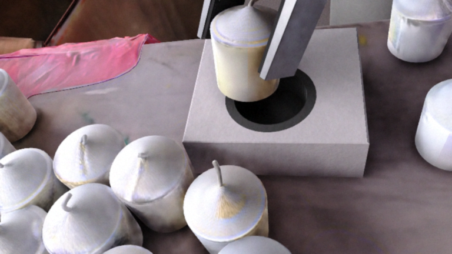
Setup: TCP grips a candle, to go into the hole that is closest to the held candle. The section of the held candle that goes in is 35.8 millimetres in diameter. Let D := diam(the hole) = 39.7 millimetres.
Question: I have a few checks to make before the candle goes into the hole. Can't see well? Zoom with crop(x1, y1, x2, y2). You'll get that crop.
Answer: crop(120, 0, 330, 210)
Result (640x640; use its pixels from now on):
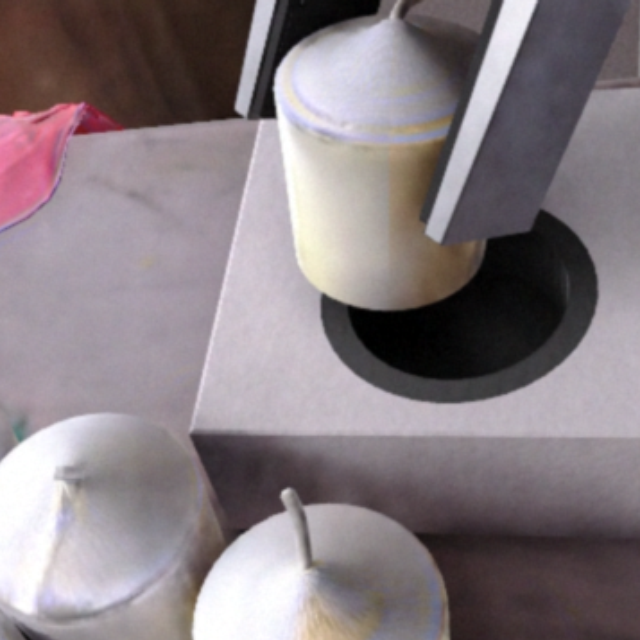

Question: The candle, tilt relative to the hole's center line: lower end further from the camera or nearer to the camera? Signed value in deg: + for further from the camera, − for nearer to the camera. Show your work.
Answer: If it were straight, the candle would be seen about 44° from end-on
It's seen about 49° from end-on
Its upper end leans 49 - 44 = 5° further from the camera, so its lower end points nearer to the camera
=> -5

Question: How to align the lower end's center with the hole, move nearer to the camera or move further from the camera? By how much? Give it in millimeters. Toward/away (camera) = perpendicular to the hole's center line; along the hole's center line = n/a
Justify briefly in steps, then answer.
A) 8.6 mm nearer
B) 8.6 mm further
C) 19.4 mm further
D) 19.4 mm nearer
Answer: Lower end at [390, 253], hole at [456, 291]
Gap along the axis ≈ 3.6 mm
Pushed straight in, it lands at [392, 266]
Its miss has a component of 34.8 px further from the camera
Scale that way ≈ 4.07 px/mm
Offset = 34.8 / 4.07 = 8.6 mm
=> A

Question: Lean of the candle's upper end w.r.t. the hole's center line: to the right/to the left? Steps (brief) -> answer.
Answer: Lower end at [390, 253]
30 mm back along its center line: [388, 115]
If it were straight, that would be at [367, 128]
The difference has a component of 22.7 px to the right
At about 6.11 px/mm, that's 22.7 / 6.11 = 3.7 mm
Its upper end leans asin(3.7 / 30) = 7° that way, so its lower end points to the left
=> Right

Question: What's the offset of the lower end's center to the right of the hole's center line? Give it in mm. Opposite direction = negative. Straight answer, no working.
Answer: -10.8

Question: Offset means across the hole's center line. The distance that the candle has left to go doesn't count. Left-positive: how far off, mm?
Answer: 10.8 mm

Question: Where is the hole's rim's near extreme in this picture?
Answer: [471, 378]

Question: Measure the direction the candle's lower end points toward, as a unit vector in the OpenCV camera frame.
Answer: [0.05, 0.68, 0.73]

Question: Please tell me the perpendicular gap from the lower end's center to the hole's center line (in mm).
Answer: 13.8
